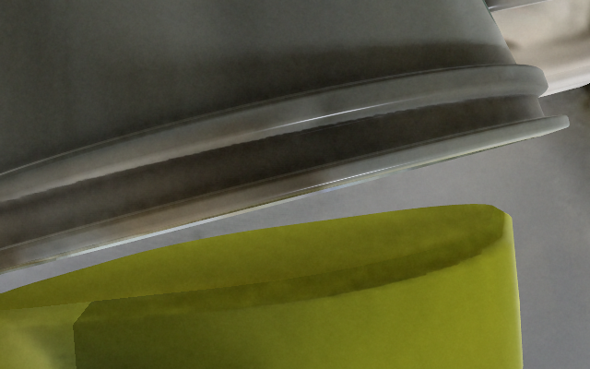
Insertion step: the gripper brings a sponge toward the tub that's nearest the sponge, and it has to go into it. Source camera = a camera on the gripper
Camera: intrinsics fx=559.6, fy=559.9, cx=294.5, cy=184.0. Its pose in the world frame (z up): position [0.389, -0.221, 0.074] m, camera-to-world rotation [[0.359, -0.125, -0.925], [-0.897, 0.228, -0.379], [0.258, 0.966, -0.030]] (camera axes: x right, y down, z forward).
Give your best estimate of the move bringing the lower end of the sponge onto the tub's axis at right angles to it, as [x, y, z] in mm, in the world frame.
[-21.0, -7.4, 0.0]

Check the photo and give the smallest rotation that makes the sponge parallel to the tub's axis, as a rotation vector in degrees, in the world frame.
[4, 4, 0]

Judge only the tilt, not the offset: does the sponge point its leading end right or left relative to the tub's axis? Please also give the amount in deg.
right, 5.2°

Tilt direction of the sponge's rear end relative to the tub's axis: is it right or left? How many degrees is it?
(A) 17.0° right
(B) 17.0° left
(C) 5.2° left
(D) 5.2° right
C

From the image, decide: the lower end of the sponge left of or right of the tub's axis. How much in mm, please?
left, 0.9 mm

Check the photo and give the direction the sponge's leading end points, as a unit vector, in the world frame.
[0.06, -0.08, -1.00]

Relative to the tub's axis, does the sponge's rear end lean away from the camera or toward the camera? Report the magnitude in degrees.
away, 2.3°

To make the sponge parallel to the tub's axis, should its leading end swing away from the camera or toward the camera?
away

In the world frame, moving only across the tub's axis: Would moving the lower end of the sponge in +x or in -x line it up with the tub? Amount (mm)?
-x, 21.0 mm

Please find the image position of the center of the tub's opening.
[250, 207]

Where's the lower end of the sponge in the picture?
[256, 245]

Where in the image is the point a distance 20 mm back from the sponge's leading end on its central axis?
[274, 355]

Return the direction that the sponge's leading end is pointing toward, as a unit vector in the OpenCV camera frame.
[-0.17, -0.99, 0.00]

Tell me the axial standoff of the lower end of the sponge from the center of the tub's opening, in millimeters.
7.2 mm

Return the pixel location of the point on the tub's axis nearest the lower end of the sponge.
[258, 238]
